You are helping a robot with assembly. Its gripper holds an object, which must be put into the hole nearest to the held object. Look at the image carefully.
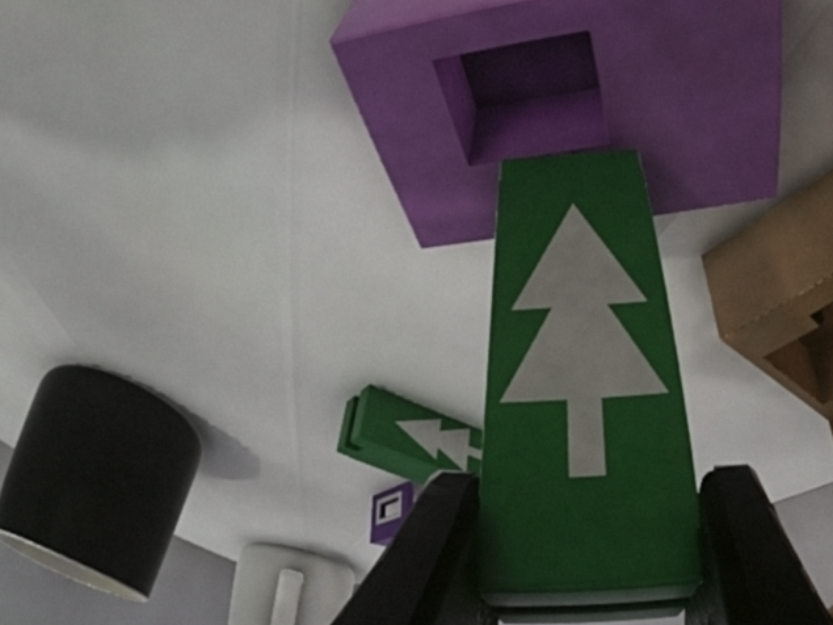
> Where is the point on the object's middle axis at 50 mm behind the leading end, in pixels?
[586, 457]
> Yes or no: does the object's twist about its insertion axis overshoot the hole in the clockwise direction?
Yes
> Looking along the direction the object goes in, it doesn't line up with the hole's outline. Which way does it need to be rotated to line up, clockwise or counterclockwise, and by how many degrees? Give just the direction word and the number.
counterclockwise 6
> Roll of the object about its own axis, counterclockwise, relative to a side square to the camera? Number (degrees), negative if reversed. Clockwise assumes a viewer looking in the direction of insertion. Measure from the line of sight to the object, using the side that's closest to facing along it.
0
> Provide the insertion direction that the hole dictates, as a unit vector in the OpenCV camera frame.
[0.06, -0.67, 0.74]
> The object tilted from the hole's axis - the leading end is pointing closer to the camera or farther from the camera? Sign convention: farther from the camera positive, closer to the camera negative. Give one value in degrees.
0
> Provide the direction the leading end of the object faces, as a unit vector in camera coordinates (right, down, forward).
[0.05, -0.67, 0.74]
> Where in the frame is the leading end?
[572, 196]
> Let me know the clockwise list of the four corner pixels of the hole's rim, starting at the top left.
[431, 60], [589, 29], [609, 144], [468, 166]
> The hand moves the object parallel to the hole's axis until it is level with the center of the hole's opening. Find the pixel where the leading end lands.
[570, 173]
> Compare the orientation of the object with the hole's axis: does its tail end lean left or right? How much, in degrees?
Right, 1°
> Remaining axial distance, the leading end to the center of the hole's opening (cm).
0.65 cm
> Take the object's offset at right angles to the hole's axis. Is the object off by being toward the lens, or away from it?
Away from the lens, 15.8 mm.
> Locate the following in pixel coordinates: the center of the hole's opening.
[524, 103]
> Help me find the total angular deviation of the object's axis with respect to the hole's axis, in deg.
1°
